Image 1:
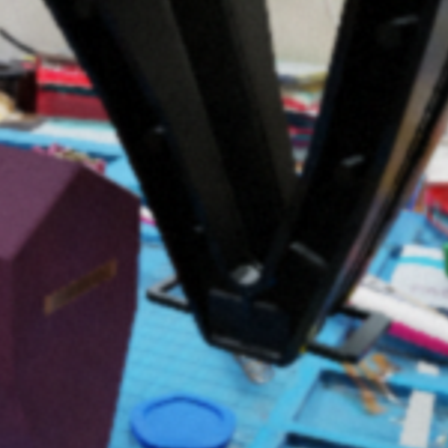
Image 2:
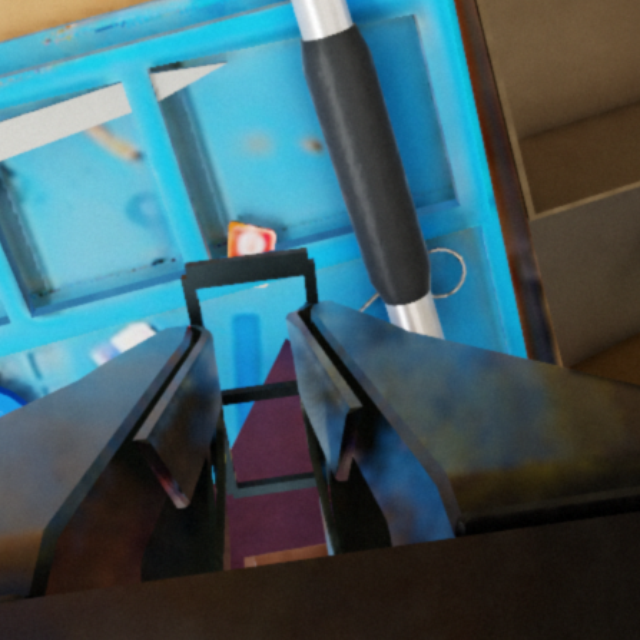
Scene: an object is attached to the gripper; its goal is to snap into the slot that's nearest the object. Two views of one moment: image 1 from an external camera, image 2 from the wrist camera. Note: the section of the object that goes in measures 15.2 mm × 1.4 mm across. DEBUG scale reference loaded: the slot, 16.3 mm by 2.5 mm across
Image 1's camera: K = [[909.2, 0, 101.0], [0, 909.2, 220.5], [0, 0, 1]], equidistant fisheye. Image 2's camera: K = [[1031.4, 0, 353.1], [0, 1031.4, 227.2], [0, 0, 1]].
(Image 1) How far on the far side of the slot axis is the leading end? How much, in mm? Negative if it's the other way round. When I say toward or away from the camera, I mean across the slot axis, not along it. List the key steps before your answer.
Image 1: leading end at (168, 280), slot at (82, 285)
Image 2: leading end at (282, 488), slot at (313, 552)
Let g be the gap along the axis, d the offset away from image 1's camera, and s the offset downward in image 1
s ≈ -4.5 mm
In image 1 it looks 12.1 mm out along the axis: 0.85 g + 0.52 d + 0.01 s = 12.1
In image 2 it looks -2.6 mm across the axis (right is positive): -0.87 d + 0.49 s = -2.6
Solving: g = 14.0 mm, d = 0.5 mm
So: 0.5
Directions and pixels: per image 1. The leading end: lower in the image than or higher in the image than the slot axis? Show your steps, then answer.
Leading end at (168, 280), slot at (82, 285)
Gap along the axis ≈ 14.0 mm
Pushed straight in, it lands at (91, 258)
Its miss has a component of 28.7 px up in the image
Scale that way ≈ 6.38 px/mm
Offset = 28.7 / 6.38 = 4.5 mm
So: higher
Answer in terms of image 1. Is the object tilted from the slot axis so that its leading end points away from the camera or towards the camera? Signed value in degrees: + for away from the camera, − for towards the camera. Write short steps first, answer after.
If it were straight, the object would be seen about 64° from end-on
It's seen about 63° from end-on
Its back end leans 64 - 63 = 1° towards the camera, so its leading end points away from the camera
So: 1
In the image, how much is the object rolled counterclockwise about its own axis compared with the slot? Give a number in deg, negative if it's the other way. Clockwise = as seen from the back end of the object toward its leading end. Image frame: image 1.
-1
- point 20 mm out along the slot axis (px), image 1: (194, 319)
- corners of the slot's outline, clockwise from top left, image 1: (50, 295), (111, 262), (110, 276), (50, 310)
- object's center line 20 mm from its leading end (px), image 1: (290, 316)
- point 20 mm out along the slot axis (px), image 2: (293, 430)
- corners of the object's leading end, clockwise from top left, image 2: (228, 493), (335, 477), (336, 483), (228, 499)
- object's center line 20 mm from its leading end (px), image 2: (262, 352)
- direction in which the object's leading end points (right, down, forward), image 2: [0.10, 0.93, 0.37]
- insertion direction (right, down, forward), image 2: [0.11, 0.92, 0.37]
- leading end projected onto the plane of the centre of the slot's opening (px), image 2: (296, 574)
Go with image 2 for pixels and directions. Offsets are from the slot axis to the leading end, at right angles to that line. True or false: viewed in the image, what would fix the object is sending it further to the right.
True
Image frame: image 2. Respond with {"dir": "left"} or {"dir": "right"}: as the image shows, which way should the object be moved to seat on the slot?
{"dir": "right"}
